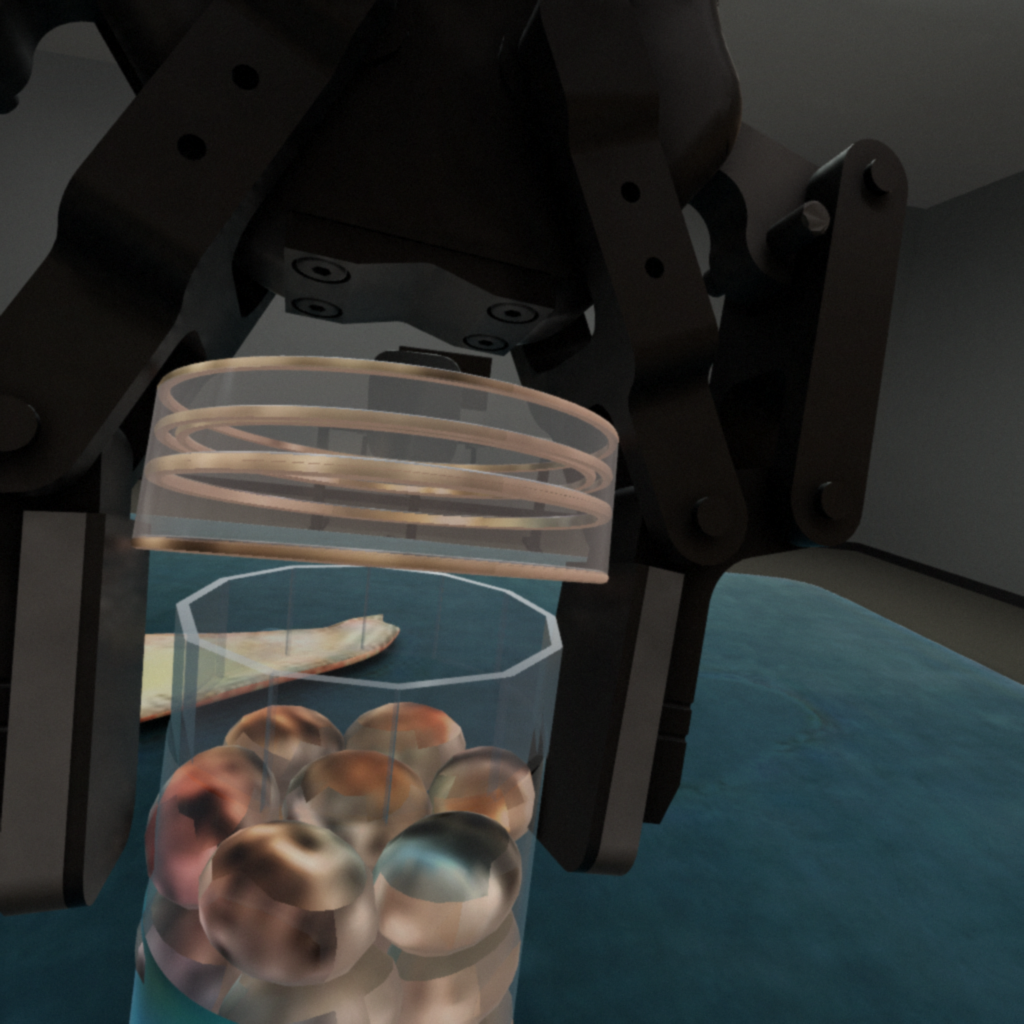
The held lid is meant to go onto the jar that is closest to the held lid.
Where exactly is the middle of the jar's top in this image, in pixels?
[380, 610]

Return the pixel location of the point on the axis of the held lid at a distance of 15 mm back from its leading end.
[395, 447]

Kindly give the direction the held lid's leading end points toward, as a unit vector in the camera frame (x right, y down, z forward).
[-0.08, 0.99, -0.09]

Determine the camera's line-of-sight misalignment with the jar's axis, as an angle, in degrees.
72°

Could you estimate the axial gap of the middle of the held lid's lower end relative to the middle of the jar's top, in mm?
7.1 mm

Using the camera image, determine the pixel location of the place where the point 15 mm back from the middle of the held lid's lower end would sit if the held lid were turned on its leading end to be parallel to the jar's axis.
[395, 446]

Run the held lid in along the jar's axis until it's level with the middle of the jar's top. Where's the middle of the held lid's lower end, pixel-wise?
[378, 622]

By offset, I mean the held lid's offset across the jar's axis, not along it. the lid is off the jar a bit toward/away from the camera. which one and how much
toward, 4.7 mm

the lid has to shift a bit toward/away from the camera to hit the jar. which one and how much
away, 4.7 mm

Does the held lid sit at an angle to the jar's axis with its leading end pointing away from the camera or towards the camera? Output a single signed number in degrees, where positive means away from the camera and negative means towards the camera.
-14

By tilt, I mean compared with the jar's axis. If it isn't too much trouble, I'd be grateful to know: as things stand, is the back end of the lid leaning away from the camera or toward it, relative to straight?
Away
